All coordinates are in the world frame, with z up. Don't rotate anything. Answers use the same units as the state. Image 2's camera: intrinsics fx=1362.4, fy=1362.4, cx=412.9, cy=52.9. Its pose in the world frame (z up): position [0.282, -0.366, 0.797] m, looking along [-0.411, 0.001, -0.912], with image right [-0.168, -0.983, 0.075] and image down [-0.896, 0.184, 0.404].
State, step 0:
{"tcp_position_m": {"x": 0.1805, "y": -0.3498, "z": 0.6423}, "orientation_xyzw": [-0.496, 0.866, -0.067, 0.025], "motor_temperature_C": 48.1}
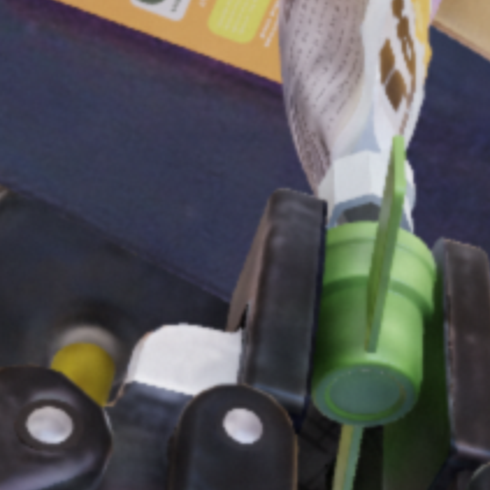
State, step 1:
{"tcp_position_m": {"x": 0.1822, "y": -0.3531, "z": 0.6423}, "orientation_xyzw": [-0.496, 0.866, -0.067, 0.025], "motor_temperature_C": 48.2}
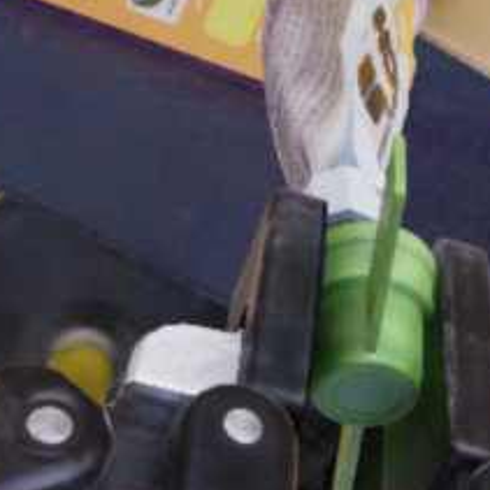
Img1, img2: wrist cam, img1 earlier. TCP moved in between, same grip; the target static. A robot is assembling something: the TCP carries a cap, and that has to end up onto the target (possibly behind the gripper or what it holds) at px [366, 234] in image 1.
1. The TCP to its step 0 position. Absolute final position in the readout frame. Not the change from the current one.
{"x": 0.1805, "y": -0.3498, "z": 0.6423}
